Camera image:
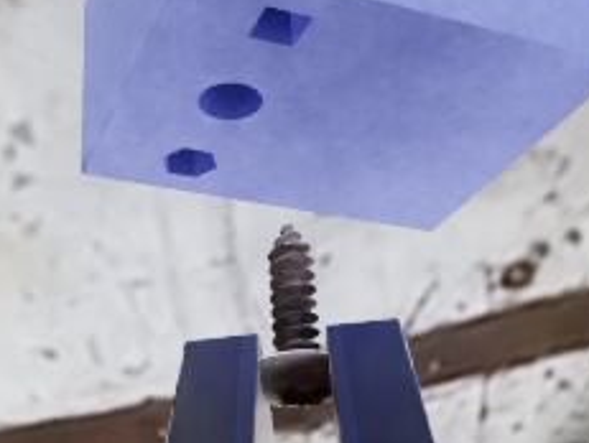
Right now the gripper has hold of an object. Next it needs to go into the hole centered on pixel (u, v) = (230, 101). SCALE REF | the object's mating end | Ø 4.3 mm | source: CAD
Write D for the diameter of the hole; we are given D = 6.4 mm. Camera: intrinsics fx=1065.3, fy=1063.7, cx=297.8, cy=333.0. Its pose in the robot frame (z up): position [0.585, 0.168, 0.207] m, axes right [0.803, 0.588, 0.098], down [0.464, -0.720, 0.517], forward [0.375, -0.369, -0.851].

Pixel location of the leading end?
(287, 227)

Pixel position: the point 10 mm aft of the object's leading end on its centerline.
(294, 326)

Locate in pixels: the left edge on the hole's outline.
(197, 103)

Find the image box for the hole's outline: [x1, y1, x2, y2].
[197, 82, 262, 119]

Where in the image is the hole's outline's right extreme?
(263, 100)

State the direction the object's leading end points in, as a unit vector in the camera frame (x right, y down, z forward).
[-0.06, -0.92, 0.38]

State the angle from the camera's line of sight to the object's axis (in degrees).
62

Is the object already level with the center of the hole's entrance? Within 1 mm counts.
no

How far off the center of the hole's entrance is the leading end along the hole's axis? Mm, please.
15.3 mm

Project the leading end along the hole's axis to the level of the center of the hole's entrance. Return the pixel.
(279, 88)

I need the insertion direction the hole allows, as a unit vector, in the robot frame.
[-0.34, 0.50, -0.80]

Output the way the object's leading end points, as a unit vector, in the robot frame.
[-0.34, 0.49, -0.80]

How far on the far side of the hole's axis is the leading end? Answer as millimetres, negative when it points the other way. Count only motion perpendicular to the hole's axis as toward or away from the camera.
-1.9

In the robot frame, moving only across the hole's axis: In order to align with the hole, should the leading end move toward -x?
yes
